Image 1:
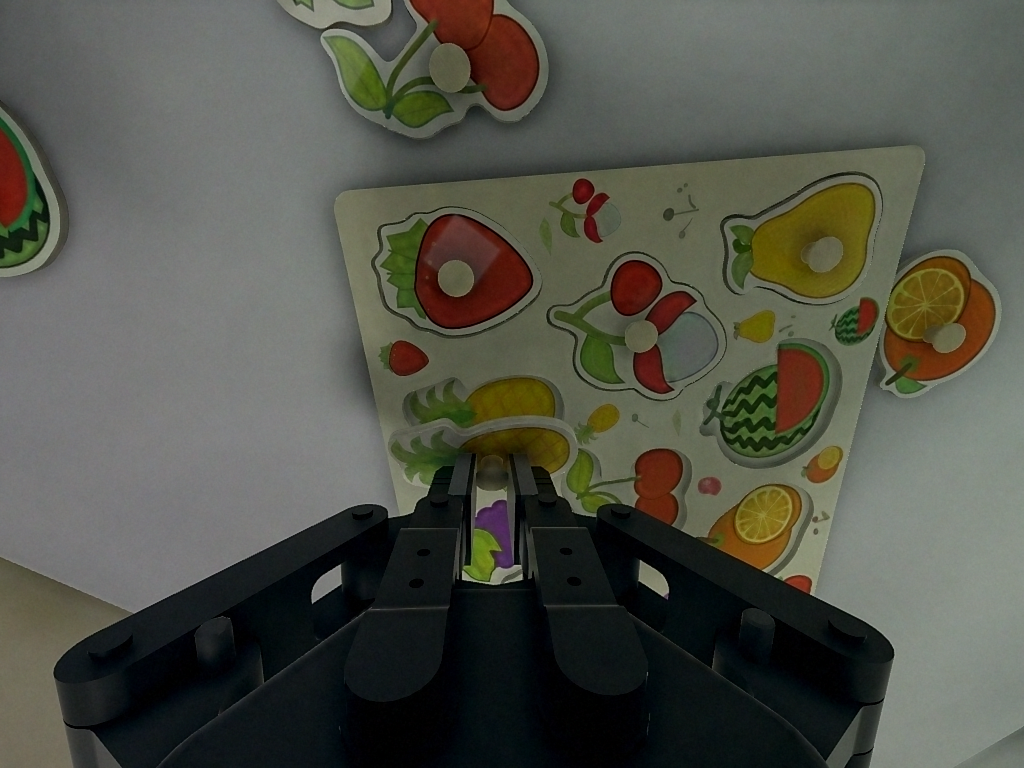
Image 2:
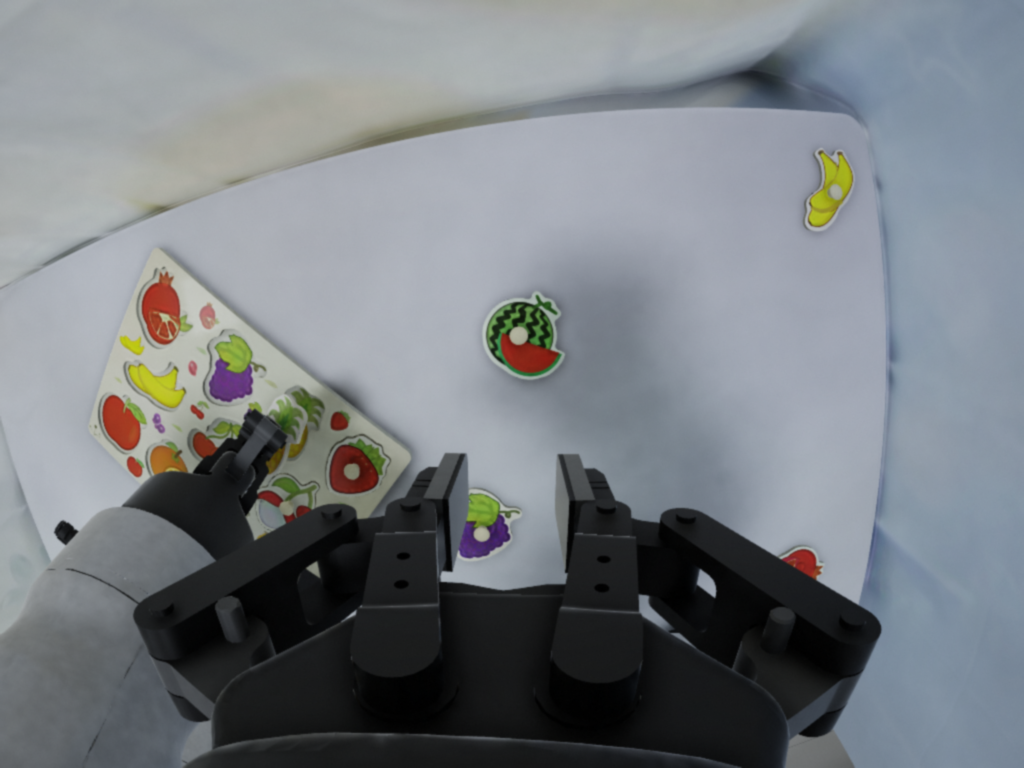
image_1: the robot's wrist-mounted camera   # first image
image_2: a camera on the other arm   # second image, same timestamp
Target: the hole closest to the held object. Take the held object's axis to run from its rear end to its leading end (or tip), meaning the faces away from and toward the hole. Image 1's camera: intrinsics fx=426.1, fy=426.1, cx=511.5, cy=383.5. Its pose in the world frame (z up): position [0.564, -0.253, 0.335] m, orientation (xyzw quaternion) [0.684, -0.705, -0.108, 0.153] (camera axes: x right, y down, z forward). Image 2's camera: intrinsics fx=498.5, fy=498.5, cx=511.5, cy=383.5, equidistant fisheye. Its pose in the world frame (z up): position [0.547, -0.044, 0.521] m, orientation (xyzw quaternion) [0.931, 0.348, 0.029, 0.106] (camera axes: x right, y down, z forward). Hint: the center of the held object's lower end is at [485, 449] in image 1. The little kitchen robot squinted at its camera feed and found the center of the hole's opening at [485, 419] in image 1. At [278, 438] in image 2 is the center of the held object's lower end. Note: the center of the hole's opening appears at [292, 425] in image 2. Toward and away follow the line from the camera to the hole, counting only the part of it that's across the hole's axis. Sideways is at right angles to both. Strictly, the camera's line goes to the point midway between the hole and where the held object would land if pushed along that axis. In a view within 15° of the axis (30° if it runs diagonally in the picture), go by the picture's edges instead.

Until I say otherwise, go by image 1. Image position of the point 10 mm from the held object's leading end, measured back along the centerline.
[485, 471]
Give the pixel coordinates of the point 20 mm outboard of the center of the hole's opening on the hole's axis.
[486, 441]
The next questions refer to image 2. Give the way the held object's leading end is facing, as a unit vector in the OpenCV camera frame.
[0.29, 0.08, 0.95]
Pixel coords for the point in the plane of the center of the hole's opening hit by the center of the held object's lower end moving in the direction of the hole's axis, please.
[294, 426]
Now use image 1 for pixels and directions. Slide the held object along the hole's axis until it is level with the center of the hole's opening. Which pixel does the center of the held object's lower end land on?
[485, 415]
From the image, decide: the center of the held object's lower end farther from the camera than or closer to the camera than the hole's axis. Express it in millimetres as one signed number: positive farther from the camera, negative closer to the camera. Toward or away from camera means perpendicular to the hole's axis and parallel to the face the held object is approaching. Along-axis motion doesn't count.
-2
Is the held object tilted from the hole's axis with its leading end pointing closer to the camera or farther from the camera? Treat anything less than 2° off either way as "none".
closer
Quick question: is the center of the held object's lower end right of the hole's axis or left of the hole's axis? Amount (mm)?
0 mm
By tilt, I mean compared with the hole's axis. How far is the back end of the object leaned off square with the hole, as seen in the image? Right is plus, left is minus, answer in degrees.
-2°
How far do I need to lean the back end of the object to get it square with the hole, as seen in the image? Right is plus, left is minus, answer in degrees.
2°
